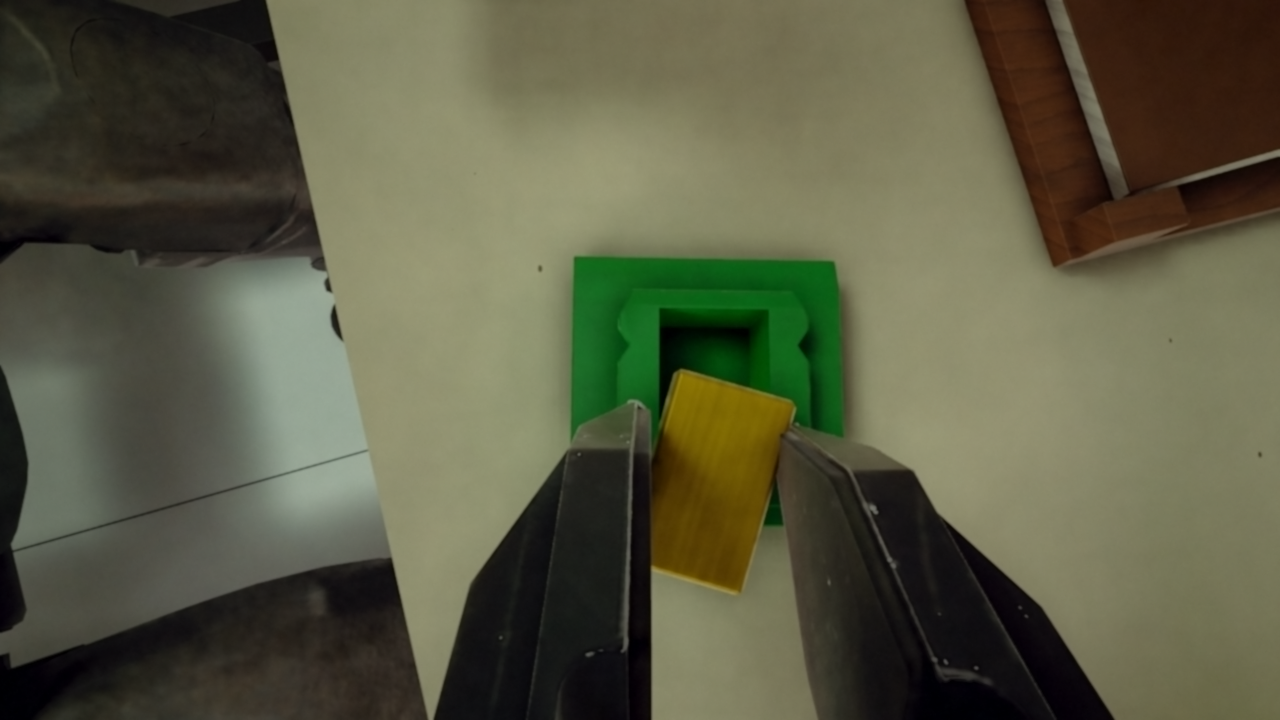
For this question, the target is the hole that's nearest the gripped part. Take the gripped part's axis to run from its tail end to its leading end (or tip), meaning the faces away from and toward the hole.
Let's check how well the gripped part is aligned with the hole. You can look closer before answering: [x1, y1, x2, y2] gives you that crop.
[360, 130, 950, 720]
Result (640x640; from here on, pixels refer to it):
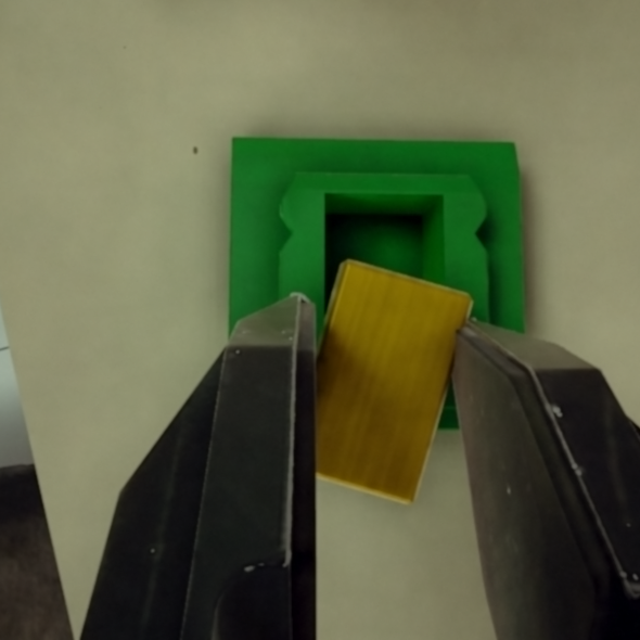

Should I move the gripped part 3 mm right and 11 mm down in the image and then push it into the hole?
No. That move goes the wrong way. Swing the gripped part's tail end 4° right and 8° up in the image, pivoting on its leading end. Roll it 16° counterclockwise, as seen from its tail end. Move the gripped part 3 mm right and 11 mm up in the image. Then push it straight in.

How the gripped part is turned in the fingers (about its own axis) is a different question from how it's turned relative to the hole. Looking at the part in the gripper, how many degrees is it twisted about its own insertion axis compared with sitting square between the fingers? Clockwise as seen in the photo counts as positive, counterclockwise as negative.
16°

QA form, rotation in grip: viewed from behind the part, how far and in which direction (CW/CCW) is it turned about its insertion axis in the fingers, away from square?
16° CW

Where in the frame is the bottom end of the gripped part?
(372, 367)

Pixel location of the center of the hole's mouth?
(385, 287)

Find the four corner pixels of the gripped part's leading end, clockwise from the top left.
(342, 258), (456, 291), (403, 477), (288, 443)

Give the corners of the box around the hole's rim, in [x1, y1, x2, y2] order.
[323, 192, 447, 385]

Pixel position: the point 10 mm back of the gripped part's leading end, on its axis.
(377, 377)

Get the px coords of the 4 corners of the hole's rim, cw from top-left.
(323, 192), (444, 193), (447, 385), (323, 385)

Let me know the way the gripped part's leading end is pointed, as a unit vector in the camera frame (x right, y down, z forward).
[0.02, 0.01, 1.00]

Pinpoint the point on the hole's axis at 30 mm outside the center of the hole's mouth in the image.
(424, 261)

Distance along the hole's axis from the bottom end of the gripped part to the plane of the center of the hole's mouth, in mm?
Can't tell exactly when looking along the axis: roughly 0 to 8 mm. A look from the side would help.

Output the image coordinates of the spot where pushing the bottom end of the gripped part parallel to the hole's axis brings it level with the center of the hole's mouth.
(366, 367)

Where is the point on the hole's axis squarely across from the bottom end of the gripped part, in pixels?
(391, 283)

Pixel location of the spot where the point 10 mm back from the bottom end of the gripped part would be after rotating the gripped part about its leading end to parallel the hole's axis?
(383, 367)
